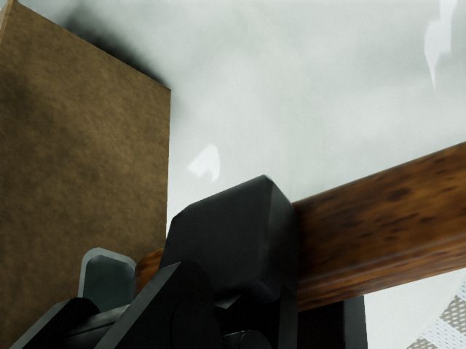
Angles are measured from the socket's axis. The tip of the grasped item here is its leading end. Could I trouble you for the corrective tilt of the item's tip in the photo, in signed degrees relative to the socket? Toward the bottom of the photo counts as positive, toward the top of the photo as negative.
+6.7°
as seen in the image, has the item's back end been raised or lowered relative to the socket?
it's been lowered.
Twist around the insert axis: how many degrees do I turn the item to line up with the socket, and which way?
3.6°, clockwise
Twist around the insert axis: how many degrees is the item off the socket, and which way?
3.6°, counterclockwise
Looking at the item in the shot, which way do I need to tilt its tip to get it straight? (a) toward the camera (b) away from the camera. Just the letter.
b
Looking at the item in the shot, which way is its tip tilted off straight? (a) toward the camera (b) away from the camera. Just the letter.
a
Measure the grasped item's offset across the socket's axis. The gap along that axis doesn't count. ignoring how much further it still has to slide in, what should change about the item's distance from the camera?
make it closer
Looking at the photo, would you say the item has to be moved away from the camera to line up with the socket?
No
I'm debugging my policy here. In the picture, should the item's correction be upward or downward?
Upward
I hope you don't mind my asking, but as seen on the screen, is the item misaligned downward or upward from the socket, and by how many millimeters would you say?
Downward, 3.2 mm
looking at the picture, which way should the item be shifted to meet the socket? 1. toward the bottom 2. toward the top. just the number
2
